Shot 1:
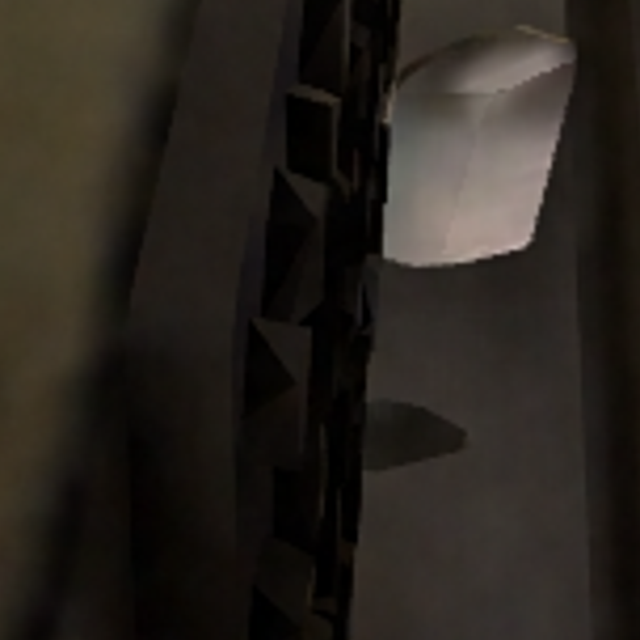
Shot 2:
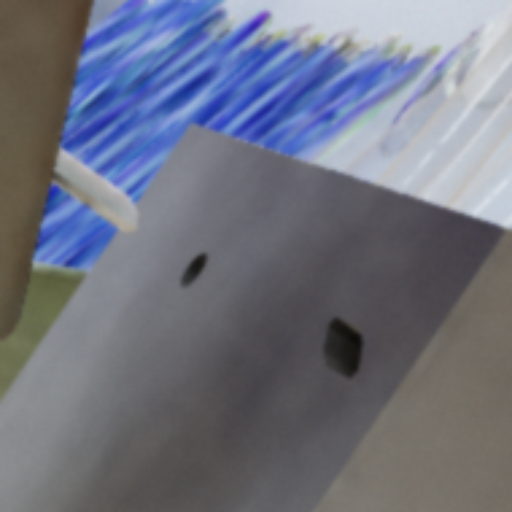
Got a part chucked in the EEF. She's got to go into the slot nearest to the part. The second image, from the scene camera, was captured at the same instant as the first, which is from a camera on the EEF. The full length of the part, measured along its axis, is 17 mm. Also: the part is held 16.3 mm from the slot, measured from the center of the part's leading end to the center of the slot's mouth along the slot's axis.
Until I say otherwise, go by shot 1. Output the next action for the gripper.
Move the part 0.7 mm left and 1.5 mm towards the camera. Then push it straight in.
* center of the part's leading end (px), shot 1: (441, 251)
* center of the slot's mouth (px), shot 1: (378, 435)
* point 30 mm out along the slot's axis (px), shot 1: (457, 119)
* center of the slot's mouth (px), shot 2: (342, 347)
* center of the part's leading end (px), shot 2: (132, 218)
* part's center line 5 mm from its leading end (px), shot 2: (69, 174)
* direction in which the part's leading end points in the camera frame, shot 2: [0.78, 0.53, 0.32]
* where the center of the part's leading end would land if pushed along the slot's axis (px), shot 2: (326, 356)
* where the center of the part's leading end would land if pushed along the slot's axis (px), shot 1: (400, 407)

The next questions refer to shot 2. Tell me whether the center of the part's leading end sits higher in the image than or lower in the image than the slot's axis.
lower
